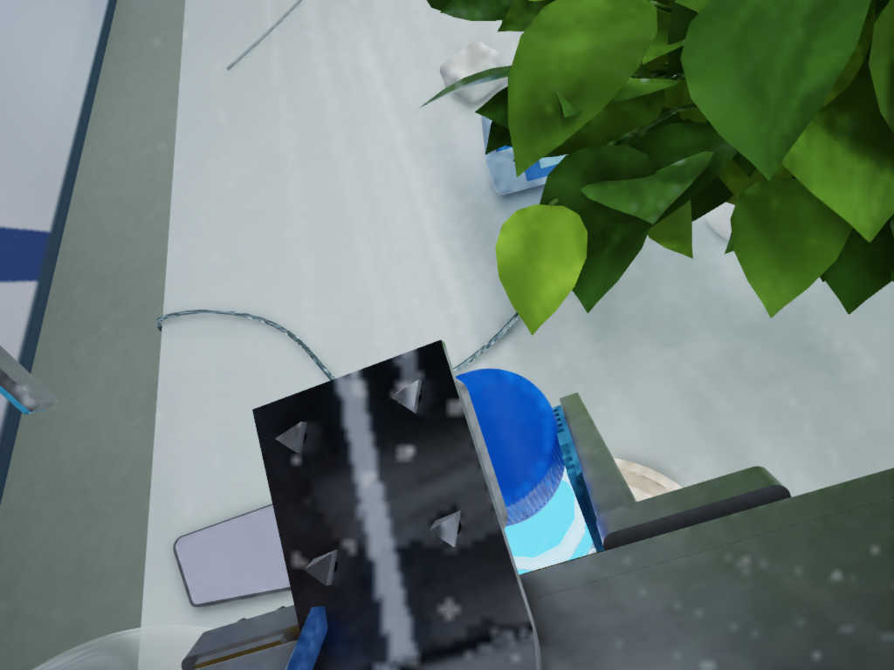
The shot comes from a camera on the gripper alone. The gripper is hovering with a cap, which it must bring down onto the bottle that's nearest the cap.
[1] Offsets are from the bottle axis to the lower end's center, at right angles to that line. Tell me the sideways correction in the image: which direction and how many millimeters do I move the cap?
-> Right, 3 mm

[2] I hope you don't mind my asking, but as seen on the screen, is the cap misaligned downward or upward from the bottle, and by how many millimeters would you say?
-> Upward, 8 mm
